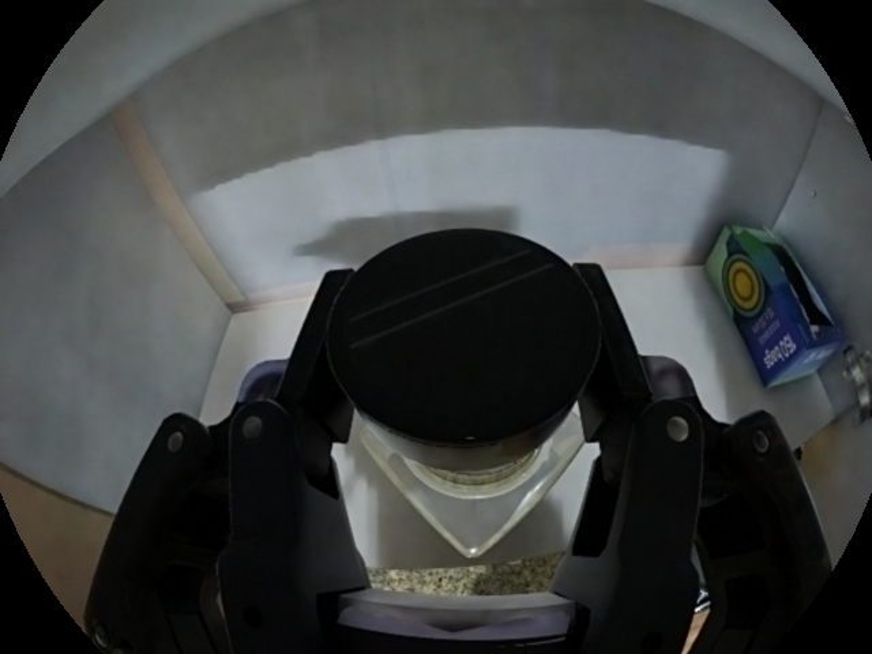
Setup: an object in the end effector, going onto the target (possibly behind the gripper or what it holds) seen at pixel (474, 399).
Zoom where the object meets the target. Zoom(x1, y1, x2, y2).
zoom(300, 250, 690, 640)
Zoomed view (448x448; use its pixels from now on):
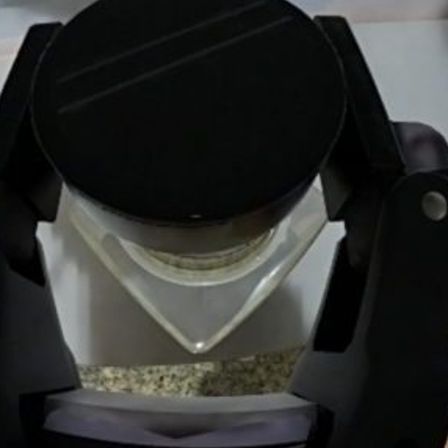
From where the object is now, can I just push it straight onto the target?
Not yet. Tilt the object's top 3° toward the camera, pivoting on its leading end. Move the object 2.3 mm right. Then push it straight on.
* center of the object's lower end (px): (189,126)
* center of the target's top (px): (200,172)
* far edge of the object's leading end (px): (187,37)
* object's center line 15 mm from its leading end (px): (187,77)
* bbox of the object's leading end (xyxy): [61, 37, 320, 255]
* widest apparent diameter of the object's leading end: 259 px
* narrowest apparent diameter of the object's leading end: 218 px
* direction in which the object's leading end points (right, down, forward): [0.10, 0.64, 0.76]
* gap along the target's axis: 23.6 mm
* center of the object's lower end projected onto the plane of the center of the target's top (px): (192,172)
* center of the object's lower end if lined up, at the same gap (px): (200,125)
